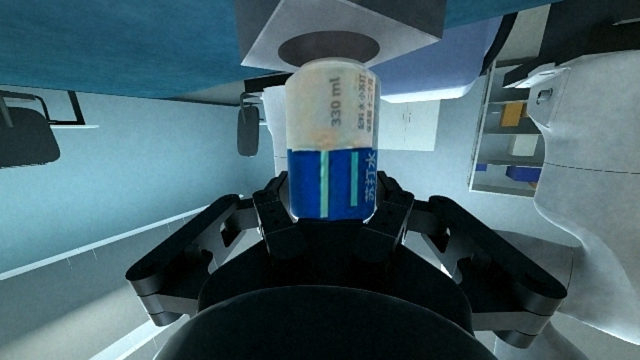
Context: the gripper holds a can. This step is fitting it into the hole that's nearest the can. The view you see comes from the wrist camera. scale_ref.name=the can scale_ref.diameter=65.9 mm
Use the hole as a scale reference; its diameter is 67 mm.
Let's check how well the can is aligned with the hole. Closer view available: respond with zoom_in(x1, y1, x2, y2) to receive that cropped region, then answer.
zoom_in(200, 0, 540, 340)
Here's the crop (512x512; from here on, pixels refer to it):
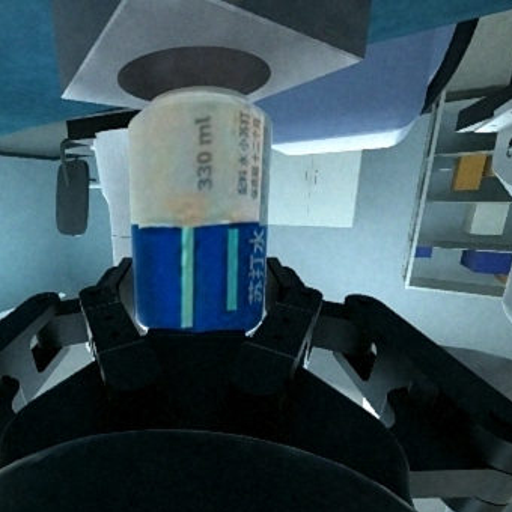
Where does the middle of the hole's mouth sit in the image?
[193, 83]
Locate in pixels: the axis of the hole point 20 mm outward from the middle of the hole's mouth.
[193, 131]
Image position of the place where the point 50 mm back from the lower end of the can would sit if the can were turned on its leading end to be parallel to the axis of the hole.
[199, 218]
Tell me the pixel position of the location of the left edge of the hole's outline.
[119, 86]
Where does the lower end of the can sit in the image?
[199, 109]
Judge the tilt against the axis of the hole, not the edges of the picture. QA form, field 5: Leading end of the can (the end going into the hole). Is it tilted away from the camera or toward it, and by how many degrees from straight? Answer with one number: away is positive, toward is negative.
5°
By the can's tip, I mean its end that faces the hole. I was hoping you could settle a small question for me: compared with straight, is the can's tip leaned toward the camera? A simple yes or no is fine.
No
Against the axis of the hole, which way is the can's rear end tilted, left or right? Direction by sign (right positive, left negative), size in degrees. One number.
-1
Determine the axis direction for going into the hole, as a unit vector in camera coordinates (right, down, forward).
[-0.02, -0.97, -0.26]
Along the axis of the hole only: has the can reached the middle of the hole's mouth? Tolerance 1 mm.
no
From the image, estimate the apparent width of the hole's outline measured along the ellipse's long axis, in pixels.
154 px
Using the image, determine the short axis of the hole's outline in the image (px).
59 px
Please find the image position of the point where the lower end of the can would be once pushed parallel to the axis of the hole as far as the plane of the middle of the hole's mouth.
[199, 83]
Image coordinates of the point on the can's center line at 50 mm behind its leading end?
[198, 218]
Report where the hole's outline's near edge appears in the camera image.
[191, 46]
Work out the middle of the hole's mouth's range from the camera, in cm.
15.5 cm
